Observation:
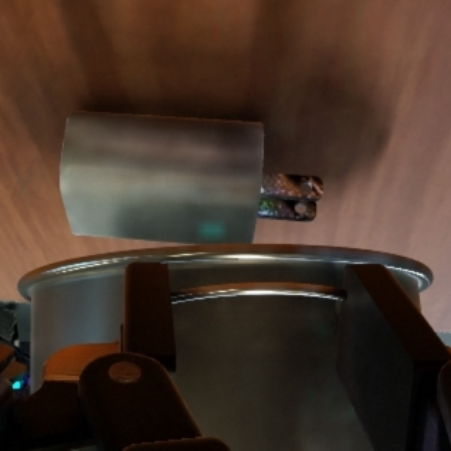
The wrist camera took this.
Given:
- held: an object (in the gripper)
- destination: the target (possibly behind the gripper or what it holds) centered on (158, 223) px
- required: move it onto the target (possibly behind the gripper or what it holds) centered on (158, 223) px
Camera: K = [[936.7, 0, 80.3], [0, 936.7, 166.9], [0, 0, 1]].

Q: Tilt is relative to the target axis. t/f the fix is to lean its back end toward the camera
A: true
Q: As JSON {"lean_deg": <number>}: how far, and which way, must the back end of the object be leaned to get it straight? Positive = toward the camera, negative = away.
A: {"lean_deg": 11}
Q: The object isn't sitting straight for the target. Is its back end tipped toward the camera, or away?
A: Away
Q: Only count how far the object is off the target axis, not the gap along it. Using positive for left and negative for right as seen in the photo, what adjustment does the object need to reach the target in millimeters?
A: +15.8 mm
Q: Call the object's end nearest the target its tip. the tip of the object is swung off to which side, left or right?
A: left
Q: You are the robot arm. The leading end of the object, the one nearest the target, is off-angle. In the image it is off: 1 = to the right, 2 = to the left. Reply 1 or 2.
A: 2
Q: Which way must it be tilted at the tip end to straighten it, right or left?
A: right
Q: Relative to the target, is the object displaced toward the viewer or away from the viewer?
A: Toward the viewer
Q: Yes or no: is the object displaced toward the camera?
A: Yes
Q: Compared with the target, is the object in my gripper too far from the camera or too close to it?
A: It's too close to the camera.
